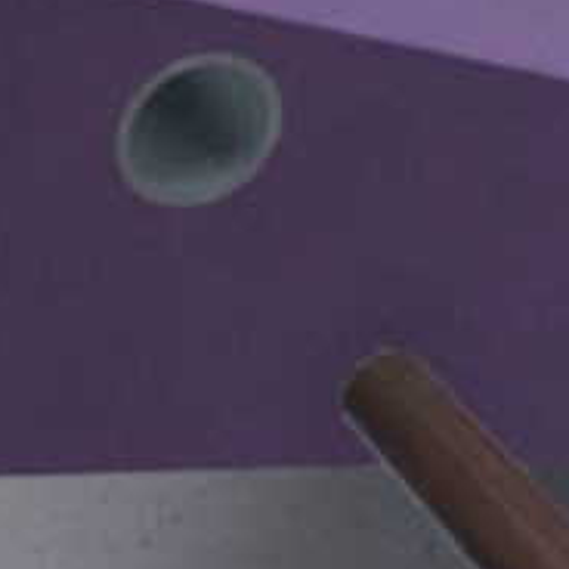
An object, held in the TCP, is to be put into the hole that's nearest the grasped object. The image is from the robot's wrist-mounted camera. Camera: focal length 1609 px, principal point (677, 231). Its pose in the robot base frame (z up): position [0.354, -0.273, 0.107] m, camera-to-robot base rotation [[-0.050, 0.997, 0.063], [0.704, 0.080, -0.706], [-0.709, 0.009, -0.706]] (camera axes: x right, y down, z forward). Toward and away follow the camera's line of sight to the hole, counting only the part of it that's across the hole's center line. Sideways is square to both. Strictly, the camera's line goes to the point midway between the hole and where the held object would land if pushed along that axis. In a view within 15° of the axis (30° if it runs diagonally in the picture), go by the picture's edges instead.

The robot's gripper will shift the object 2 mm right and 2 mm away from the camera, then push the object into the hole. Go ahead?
Not yet. That move goes the wrong way. Tilt the object's tail end 14° toward the camera, pivoting on its leading end. Shift the object 2 mm right and 2 mm toward the camera. Then guide it straight in.

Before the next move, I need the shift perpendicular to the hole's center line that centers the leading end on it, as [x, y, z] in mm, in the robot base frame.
[-2.7, 1.3, 0.3]

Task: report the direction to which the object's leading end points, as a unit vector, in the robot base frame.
[-0.56, -0.80, 0.18]

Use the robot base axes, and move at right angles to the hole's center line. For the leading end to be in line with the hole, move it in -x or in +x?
-x

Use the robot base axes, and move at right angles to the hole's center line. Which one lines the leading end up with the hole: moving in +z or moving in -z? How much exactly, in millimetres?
0 mm

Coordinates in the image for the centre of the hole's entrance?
(201, 131)

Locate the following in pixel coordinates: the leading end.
(370, 375)

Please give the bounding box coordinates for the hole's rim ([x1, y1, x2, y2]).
[129, 64, 269, 195]

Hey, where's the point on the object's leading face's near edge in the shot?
(355, 359)

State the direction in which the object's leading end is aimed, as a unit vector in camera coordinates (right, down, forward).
[-0.67, -0.63, 0.40]

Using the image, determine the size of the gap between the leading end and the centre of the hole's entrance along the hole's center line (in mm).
21 mm

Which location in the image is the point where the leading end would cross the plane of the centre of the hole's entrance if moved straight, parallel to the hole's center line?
(194, 175)

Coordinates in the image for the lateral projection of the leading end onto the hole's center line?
(381, 326)
